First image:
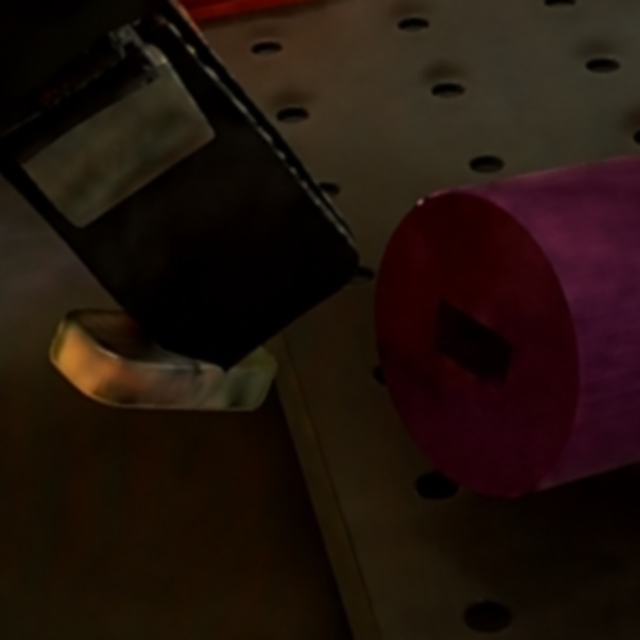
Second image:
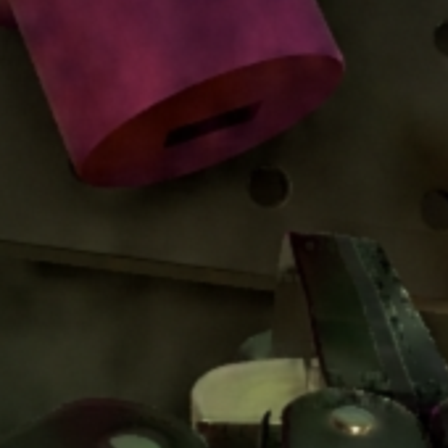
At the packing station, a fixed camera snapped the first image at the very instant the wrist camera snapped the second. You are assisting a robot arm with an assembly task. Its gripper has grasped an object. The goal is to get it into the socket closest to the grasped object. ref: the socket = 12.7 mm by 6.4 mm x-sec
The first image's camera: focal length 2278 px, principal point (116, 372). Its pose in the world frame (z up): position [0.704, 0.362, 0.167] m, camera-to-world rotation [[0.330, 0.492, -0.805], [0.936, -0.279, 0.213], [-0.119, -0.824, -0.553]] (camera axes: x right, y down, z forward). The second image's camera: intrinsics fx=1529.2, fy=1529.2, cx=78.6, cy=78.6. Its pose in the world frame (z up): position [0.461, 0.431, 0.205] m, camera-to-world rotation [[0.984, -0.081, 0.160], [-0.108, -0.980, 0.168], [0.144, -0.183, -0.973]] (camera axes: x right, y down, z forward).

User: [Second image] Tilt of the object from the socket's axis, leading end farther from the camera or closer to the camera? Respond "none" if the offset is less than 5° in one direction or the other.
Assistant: farther
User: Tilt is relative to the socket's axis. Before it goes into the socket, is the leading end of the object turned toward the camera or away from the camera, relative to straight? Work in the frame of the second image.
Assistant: away
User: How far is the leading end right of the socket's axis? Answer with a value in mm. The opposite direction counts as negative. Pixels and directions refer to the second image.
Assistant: -5
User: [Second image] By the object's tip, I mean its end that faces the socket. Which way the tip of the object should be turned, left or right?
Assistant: It should be turned to the right.
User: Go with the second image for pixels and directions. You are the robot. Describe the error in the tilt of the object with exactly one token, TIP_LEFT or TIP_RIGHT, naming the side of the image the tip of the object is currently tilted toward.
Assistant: TIP_LEFT
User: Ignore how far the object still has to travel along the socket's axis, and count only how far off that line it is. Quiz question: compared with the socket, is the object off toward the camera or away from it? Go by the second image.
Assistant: Toward it
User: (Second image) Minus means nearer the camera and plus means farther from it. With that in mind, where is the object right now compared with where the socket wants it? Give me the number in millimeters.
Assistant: -2 mm
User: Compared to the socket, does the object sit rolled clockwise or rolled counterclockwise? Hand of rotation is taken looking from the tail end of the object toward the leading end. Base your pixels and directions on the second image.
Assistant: clockwise
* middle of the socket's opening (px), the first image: (471, 345)
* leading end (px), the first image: (250, 364)
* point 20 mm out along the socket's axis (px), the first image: (330, 378)
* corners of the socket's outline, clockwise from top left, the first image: (439, 296), (512, 343), (503, 394), (431, 346)
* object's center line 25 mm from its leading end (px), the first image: (78, 355)
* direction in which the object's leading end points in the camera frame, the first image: [0.74, 0.03, 0.68]
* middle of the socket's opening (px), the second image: (212, 124)
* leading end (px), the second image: (262, 341)
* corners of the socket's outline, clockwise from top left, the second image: (168, 130), (264, 99), (254, 118), (162, 149)
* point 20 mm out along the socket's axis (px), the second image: (276, 272)
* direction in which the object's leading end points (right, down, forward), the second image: [-0.44, -0.70, 0.57]
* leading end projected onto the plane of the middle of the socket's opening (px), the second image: (174, 135)
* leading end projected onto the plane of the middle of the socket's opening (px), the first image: (442, 320)
